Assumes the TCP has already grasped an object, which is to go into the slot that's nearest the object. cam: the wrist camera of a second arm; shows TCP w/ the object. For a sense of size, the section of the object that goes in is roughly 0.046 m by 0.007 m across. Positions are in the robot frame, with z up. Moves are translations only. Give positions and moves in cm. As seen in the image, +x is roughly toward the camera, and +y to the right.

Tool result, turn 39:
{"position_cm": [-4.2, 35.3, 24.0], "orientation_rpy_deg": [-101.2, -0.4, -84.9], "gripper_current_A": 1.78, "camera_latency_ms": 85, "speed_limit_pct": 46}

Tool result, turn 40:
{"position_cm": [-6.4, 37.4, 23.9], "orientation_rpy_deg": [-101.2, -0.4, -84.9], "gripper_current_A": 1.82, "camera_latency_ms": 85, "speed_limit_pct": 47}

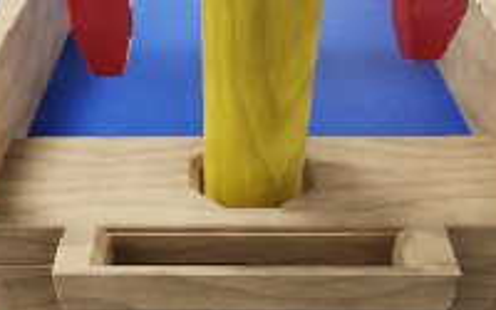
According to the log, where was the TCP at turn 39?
[-4.2, 35.3, 24.0]
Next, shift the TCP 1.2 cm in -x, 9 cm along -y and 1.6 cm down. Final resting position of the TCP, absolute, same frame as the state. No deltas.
[-7.6, 28.4, 22.3]
